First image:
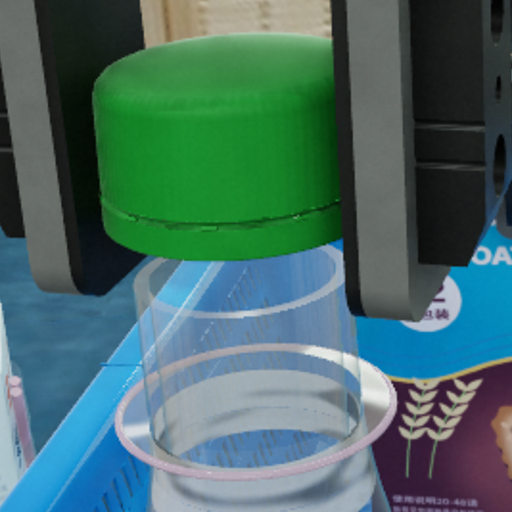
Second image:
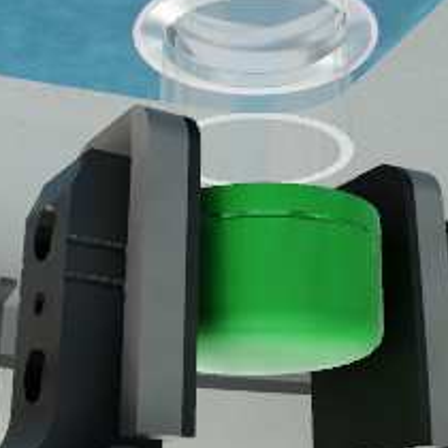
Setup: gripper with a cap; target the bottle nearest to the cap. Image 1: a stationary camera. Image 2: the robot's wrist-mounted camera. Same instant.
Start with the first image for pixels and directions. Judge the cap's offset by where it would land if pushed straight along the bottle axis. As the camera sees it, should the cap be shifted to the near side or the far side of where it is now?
the far side
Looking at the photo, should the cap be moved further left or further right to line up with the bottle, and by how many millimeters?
Further left, 1 mm
